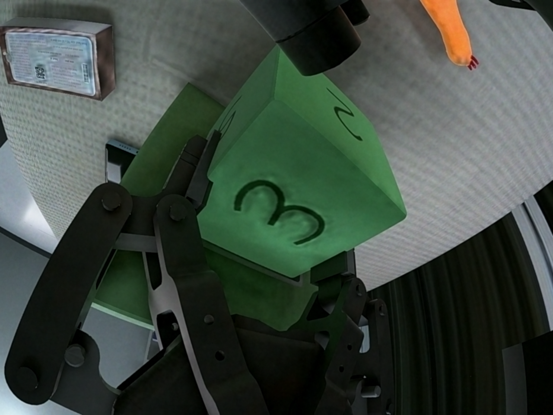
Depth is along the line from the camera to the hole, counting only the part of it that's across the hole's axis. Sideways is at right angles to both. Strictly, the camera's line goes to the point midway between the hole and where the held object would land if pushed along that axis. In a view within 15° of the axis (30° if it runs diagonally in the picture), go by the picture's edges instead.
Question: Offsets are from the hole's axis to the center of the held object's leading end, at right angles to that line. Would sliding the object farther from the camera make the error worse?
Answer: No
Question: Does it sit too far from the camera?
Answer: No.
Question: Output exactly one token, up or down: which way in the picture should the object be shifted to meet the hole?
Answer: down
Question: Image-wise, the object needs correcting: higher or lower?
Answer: Lower
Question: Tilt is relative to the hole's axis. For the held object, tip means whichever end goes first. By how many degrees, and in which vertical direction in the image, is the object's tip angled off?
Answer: 2.5° down
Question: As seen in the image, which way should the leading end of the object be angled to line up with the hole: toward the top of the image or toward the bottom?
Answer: top
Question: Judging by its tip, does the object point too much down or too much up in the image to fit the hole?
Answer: down
